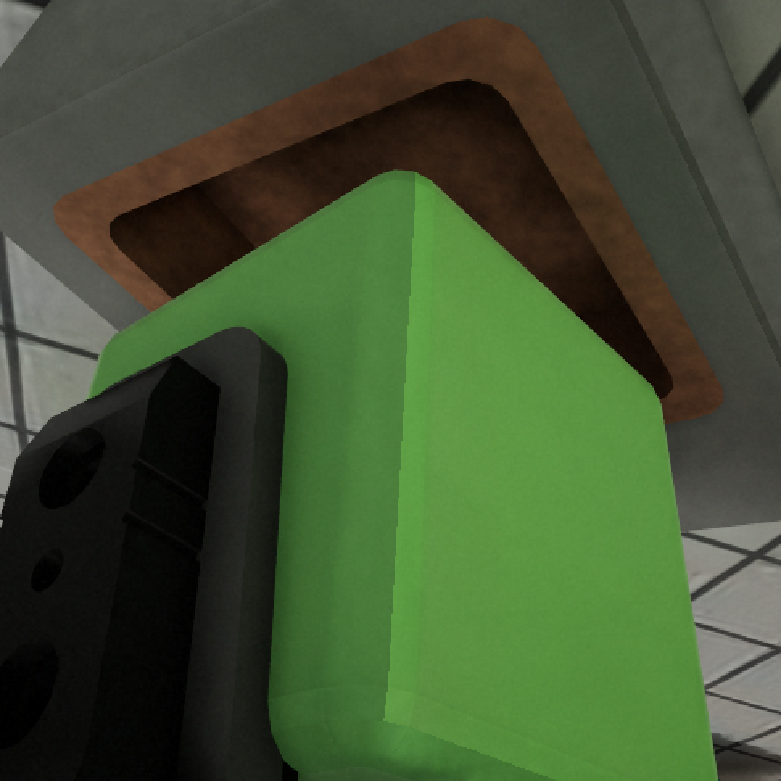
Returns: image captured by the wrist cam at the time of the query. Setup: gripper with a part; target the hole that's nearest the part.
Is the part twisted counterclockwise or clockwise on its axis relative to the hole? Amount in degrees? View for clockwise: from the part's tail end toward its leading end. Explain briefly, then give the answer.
Across its leading end, its midline runs from (254, 421) to (551, 284)
Matched to the hole, that would run from (235, 409) to (567, 301)
So it's rolled about 9° counterclockwise
So: Counterclockwise, 9°

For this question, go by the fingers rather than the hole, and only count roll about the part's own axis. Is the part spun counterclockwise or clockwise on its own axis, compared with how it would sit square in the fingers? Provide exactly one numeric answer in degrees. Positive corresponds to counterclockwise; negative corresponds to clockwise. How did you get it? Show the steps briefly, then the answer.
Across its leading end, its midline runs from (254, 421) to (551, 284)
Square in the fingers, that would run from (237, 410) to (566, 300)
So it's rolled about 8° counterclockwise
So: 8

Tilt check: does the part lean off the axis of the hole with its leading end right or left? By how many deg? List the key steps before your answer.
Leading end at (386, 360)
30 mm back along its center line: (368, 604)
If it were straight, that would be at (332, 597)
The difference has a component of 36.2 px right
At about 9.99 px/mm, that's 36.2 / 9.99 = 3.6 mm
Its tail end leans asin(3.6 / 30) = 7° that way, so its leading end points left
So: Left, 7°

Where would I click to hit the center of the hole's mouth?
(397, 313)

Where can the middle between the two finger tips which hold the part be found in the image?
(359, 538)

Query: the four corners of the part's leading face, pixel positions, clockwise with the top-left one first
(103, 334), (406, 147), (660, 385), (373, 490)

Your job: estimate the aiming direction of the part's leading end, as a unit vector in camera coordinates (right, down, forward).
[0.04, -0.78, 0.62]

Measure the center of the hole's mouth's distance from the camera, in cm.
11.5 cm

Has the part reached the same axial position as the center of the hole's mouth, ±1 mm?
No

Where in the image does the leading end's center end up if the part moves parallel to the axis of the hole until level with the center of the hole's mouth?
(397, 312)
